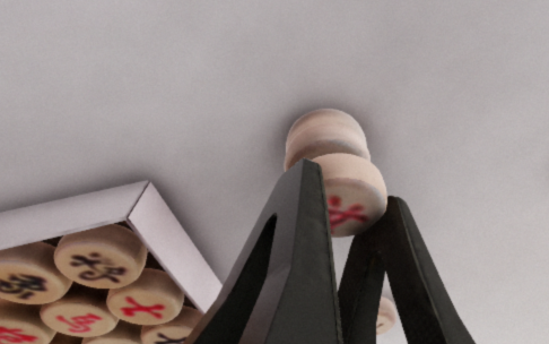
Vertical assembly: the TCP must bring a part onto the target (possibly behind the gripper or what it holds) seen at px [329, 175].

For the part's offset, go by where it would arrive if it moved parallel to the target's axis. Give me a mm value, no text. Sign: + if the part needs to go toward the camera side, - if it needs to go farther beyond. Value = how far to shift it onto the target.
-1.8
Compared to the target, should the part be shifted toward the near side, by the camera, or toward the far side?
Toward the far side, 1.8 mm.
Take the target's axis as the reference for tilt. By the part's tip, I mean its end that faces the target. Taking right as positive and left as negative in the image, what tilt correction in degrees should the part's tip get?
-3°
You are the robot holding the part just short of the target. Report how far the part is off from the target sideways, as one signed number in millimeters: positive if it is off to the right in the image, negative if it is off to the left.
+1.9 mm
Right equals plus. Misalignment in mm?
1.9 mm
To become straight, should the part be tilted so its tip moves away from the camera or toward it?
It should be tilted so its tip moves away from the camera.
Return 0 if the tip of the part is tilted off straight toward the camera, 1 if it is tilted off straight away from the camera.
0
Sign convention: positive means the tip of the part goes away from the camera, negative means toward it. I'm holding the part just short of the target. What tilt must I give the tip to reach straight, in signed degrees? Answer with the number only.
7
